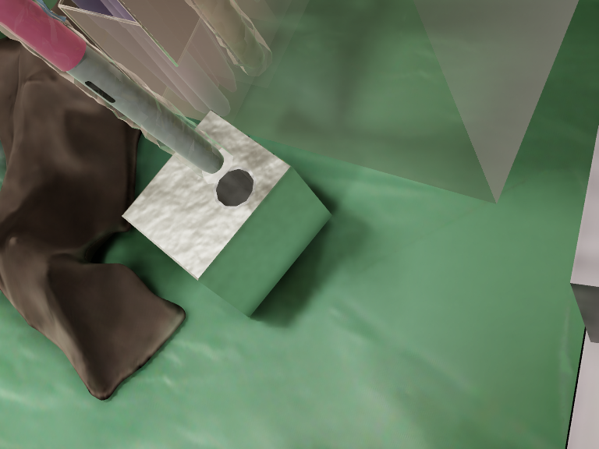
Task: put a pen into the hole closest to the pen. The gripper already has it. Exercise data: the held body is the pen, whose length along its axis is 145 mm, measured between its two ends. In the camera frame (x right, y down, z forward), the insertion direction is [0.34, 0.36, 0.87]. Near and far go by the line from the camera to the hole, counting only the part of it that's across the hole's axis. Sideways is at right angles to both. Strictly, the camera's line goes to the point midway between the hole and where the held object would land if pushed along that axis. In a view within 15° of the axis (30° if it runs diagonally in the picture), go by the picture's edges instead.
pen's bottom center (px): (217, 165)
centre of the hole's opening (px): (234, 187)
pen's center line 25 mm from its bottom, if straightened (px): (190, 138)
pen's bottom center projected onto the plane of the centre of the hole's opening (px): (240, 189)
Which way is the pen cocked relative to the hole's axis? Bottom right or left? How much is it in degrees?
6 degrees right
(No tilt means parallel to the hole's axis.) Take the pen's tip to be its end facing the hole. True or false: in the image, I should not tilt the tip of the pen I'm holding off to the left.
False
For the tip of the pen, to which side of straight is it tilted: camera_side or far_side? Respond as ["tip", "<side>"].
["tip", "camera_side"]
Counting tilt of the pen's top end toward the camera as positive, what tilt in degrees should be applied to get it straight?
16°
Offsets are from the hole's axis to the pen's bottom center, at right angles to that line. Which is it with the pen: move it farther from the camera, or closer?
Move it farther from the camera, 3 mm.
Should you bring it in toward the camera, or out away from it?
Out away from it
